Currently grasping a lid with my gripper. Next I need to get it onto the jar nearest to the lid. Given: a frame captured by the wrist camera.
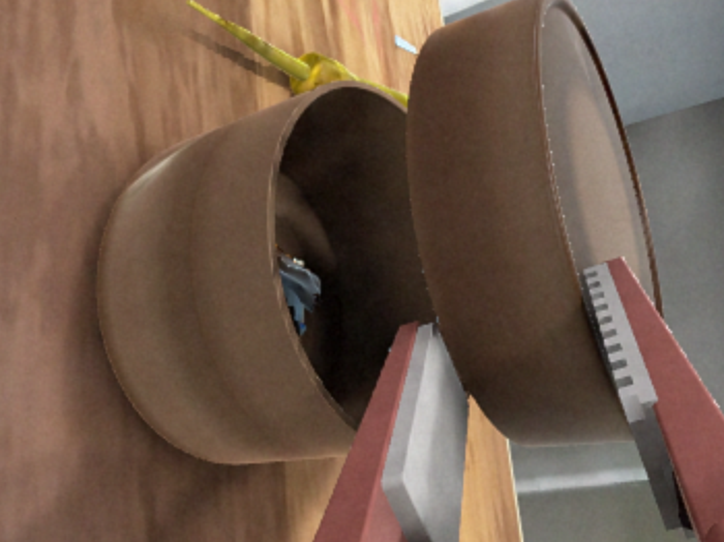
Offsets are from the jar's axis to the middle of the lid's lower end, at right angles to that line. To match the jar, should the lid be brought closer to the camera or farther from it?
Farther

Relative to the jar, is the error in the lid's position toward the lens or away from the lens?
Toward the lens

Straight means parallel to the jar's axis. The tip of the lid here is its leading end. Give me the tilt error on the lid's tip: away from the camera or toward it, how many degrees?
Toward the camera, 3°

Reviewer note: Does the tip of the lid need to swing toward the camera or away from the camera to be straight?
The tip needs to swing 3° away from the camera.

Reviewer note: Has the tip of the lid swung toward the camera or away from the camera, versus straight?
The tip has swung 3° toward the camera.
